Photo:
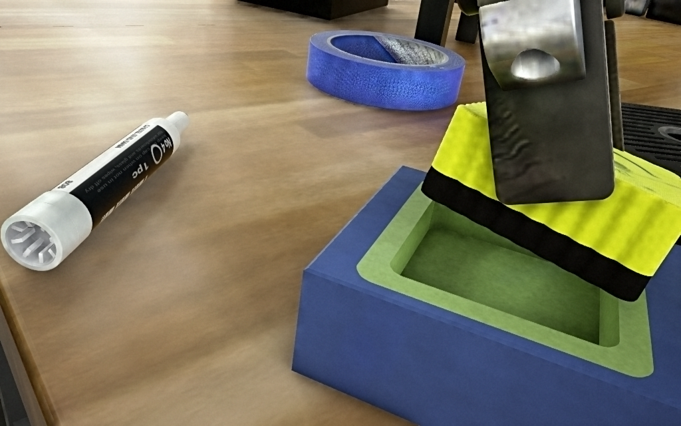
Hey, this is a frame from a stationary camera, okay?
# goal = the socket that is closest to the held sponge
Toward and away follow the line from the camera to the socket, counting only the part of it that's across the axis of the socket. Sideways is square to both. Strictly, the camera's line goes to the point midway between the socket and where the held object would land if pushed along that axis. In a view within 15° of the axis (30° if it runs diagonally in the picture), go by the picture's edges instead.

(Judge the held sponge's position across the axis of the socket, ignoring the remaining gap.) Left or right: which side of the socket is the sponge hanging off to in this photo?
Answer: right
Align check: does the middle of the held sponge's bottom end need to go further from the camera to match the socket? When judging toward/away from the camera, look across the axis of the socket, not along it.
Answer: no
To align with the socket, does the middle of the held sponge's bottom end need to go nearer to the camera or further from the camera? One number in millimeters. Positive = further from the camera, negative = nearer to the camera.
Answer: -4.0
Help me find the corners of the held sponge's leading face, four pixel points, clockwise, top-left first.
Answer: (414, 191), (472, 163), (636, 244), (635, 309)
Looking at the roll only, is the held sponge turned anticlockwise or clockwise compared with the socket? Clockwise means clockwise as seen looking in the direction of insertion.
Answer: clockwise
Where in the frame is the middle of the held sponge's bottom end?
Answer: (536, 220)
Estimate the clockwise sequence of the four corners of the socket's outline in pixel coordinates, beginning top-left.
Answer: (439, 189), (616, 241), (620, 352), (384, 270)
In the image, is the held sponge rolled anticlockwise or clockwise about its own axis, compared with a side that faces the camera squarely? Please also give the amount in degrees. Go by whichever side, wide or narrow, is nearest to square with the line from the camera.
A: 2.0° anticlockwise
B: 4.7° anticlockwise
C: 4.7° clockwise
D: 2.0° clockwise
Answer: D
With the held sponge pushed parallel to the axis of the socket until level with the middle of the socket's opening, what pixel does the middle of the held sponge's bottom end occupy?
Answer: (525, 251)
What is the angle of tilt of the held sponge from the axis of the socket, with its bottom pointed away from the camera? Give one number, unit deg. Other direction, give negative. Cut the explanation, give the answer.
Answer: -9.3
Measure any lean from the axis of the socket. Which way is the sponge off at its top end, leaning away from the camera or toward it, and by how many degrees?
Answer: Away from the camera, 9.3°
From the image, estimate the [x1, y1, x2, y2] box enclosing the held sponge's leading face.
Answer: [414, 163, 636, 309]
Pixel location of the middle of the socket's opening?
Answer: (511, 254)
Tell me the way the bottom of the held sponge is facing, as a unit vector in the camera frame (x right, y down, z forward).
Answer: [-0.34, 0.86, 0.39]
